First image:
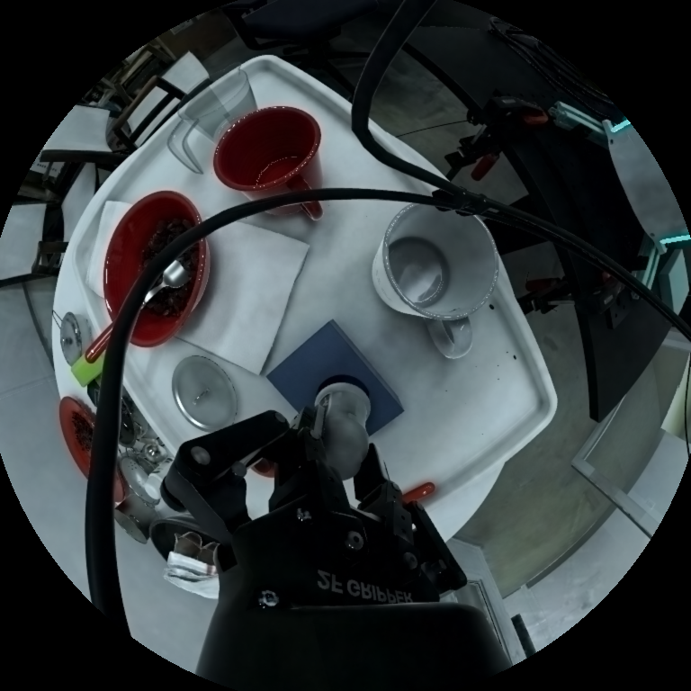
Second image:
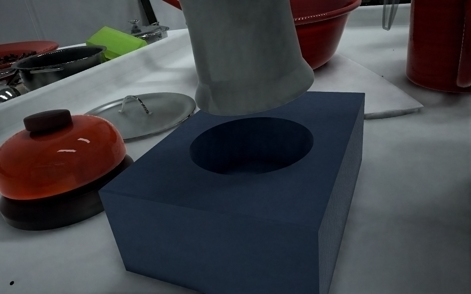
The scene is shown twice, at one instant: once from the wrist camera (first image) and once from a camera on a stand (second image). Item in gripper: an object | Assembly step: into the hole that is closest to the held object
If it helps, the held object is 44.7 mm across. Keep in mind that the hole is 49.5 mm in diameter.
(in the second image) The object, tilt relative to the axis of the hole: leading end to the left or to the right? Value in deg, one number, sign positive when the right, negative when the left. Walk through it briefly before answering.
Leading end at [254, 89]
20 mm back along its center line: [242, 35]
If it were straight, that would be at [248, 34]
The difference has a component of 6.0 px to the left
At about 2.88 px/mm, that's 6.0 / 2.88 = 2.1 mm
Its tail end leans asin(2.1 / 20) = 6° that way, so its leading end points to the right
=> 6
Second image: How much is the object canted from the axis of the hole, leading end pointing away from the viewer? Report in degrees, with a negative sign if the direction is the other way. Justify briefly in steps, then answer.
If it were straight, the object would be seen about 72° from end-on
It's seen about 69° from end-on
Its tail end leans 72 - 69 = 3° toward the viewer, so its leading end points away from the viewer
=> 3
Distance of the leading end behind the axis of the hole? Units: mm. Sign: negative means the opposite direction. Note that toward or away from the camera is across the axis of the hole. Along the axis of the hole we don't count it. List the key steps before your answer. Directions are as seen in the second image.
The second image: leading end at [254, 89], hole at [250, 141]
The first image: leading end at [342, 407], hole at [342, 401]
Let g be the gap along the axis, d the offset away from the second image's camera, and s the offset to the right in the second image
s ≈ 3.5 mm
In the second image it looks 19.6 mm out along the axis: 0.89 g + 0.45 d - 0.01 s = 19.6
In the first image it looks 0.4 mm across the axis (right is positive): -0.94 d + 0.34 s = 0.4
Solving: g = 21.6 mm, d = 0.8 mm
=> 0.8
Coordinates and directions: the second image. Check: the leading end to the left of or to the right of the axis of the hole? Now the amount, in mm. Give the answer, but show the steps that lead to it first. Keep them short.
Leading end at [254, 89], hole at [250, 141]
Gap along the axis ≈ 21.5 mm
Pushed straight in, it lands at [259, 140]
Its miss has a component of 8.8 px to the right
Scale that way ≈ 2.5 px/mm
Offset = 8.8 / 2.5 = 3.5 mm
=> right, 3.5 mm
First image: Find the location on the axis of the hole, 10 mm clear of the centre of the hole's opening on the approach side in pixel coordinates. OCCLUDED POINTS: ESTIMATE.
[342, 405]
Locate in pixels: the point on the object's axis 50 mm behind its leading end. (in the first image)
[338, 445]
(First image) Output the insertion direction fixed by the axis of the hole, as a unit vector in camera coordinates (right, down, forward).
[0.03, -0.16, 0.99]
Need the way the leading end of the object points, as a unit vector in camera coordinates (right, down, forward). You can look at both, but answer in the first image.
[0.04, -0.27, 0.96]
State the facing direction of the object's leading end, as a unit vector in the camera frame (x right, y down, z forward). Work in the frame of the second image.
[0.22, 0.85, 0.48]
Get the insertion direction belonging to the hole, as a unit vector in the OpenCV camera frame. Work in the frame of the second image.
[0.12, 0.88, 0.46]
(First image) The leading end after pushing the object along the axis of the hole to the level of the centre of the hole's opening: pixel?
[343, 397]
